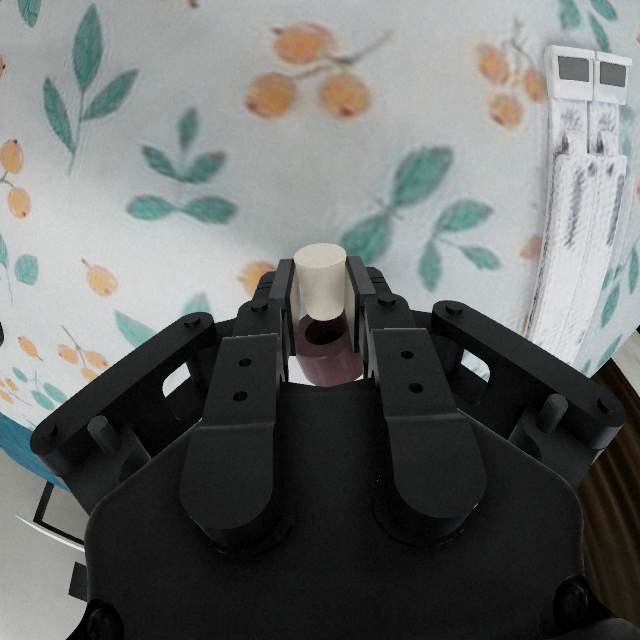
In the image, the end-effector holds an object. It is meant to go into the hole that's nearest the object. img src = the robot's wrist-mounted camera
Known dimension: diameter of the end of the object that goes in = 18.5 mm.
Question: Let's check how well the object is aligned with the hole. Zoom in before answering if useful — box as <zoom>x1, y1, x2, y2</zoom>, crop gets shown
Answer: <zoom>230, 200, 400, 370</zoom>
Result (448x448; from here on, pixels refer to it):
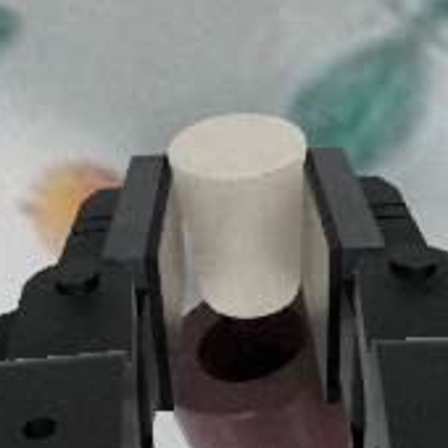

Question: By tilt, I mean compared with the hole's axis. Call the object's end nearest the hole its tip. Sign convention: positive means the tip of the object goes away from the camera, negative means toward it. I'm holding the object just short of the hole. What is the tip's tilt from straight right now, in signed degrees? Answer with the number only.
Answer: 3.7

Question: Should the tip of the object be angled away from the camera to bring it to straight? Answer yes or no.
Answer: no

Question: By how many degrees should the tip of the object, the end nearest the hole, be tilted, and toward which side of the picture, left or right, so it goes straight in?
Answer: 10.6° to the right

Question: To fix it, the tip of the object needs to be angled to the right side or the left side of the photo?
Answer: It needs to be angled to the right side.
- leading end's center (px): [250, 288]
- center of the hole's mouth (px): [251, 341]
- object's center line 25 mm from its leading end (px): [237, 153]
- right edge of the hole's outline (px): [305, 321]
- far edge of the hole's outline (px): [240, 309]
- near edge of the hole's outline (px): [263, 377]
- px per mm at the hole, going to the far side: 3.7
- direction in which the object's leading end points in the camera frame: [0.09, 0.77, 0.64]
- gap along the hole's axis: 10 mm
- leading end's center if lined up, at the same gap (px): [235, 295]
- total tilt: 11.3°
